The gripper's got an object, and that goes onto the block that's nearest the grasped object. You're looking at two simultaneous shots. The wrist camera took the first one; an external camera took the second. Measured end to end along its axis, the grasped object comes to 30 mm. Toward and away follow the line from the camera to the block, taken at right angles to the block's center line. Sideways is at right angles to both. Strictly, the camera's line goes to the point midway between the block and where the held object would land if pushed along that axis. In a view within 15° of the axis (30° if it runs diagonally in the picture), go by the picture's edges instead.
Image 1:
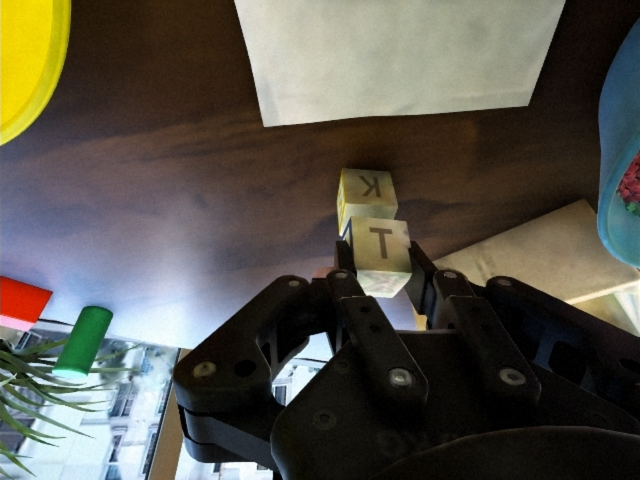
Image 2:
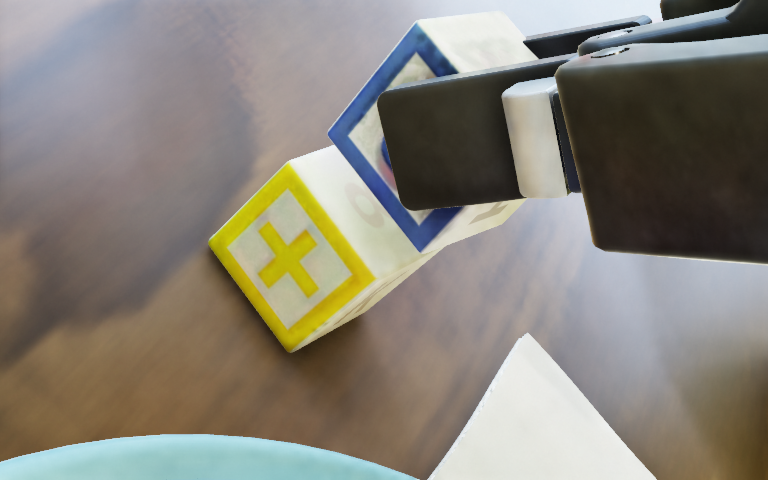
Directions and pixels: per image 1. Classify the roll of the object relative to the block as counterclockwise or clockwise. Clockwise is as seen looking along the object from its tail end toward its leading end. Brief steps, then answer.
Across its leading end, its midline runs from [343, 231] to [396, 236]
Matched to the block, that would run from [342, 232] to [397, 234]
So it's rolled about 6° clockwise
Answer: Clockwise
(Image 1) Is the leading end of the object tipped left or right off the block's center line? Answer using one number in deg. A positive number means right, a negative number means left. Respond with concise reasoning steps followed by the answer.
Leading end at [370, 233]
30 mm back along its center line: [375, 284]
If it were straight, that would be at [376, 281]
The difference has a component of 1.2 px left
At about 2.06 px/mm, that's 1.2 / 2.06 = 0.6 mm
Its tail end leans asin(0.6 / 30) = 1° that way, so its leading end points right
Answer: 1
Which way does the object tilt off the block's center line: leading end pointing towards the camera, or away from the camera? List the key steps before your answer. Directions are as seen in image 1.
If it were straight, the object would be seen about 51° from end-on
It's seen about 57° from end-on
Its tail end leans 57 - 51 = 6° away from the camera, so its leading end points towards the camera
Answer: Towards
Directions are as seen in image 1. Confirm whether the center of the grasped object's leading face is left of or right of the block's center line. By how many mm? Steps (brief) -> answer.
Leading end at [370, 233], block at [367, 222]
Gap along the axis ≈ 10.4 mm
Pushed straight on, it lands at [368, 219]
Its miss has a component of 1.1 px right
Scale that way ≈ 1.78 px/mm
Offset = 1.1 / 1.78 = 0.6 mm
Answer: Right, 0.6 mm
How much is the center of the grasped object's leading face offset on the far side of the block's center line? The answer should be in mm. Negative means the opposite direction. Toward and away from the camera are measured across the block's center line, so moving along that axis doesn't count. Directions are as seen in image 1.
-2.4
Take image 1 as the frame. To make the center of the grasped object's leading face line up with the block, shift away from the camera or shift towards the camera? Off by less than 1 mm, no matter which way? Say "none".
Away
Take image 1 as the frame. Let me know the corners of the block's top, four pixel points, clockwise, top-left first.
[345, 203], [399, 205], [386, 239], [338, 237]
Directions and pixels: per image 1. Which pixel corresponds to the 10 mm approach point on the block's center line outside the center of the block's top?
[369, 236]
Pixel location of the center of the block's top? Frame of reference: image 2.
[374, 201]
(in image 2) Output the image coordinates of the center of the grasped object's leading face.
[415, 181]
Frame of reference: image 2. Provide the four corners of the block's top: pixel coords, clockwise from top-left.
[288, 159], [367, 128], [453, 240], [380, 282]
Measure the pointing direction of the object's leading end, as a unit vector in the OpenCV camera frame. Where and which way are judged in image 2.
[-0.56, 0.61, 0.56]
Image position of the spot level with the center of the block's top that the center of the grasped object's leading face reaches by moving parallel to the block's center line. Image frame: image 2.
[382, 211]
